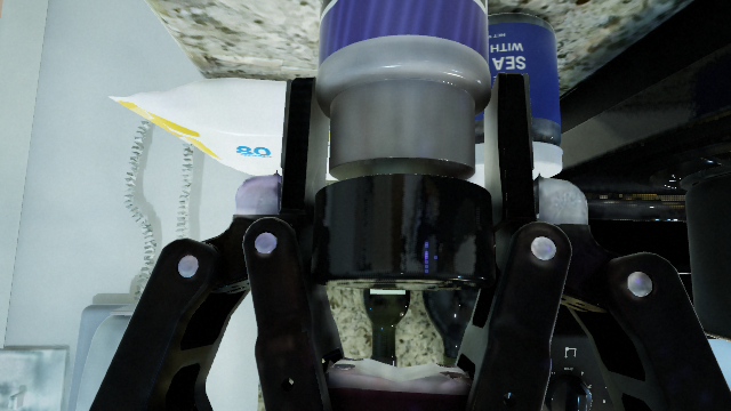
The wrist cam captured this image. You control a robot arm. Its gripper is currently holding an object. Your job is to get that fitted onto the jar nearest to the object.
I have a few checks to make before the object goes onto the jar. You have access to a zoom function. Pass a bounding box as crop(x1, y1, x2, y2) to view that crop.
crop(270, 80, 540, 350)
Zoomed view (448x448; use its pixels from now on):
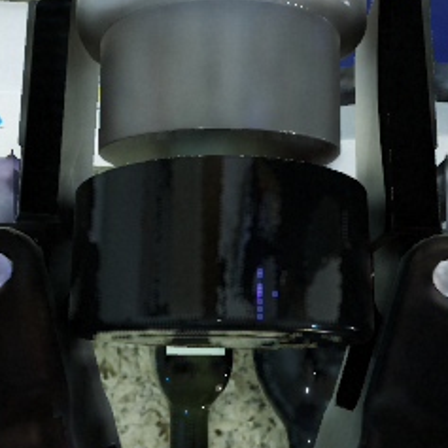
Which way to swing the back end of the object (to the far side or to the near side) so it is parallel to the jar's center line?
Far side
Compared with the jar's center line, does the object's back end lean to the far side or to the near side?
Near side
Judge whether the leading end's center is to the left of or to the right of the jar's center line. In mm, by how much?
0 mm
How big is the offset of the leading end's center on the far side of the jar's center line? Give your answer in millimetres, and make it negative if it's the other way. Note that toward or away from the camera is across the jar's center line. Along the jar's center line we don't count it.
-2
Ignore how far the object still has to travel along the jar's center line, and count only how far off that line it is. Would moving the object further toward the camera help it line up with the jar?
No
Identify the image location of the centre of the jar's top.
[217, 158]
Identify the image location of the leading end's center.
[218, 201]
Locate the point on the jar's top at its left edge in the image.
[98, 158]
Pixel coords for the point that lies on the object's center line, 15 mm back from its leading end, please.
[218, 297]
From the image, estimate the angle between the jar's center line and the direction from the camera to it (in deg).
78 degrees
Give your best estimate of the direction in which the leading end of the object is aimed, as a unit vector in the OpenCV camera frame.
[0.02, -0.97, 0.25]
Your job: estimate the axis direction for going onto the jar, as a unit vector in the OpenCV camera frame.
[0.02, -0.99, 0.13]
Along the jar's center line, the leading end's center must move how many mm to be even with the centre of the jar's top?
7 mm
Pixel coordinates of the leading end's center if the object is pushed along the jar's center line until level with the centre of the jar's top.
[218, 155]
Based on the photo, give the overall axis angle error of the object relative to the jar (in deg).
7 degrees
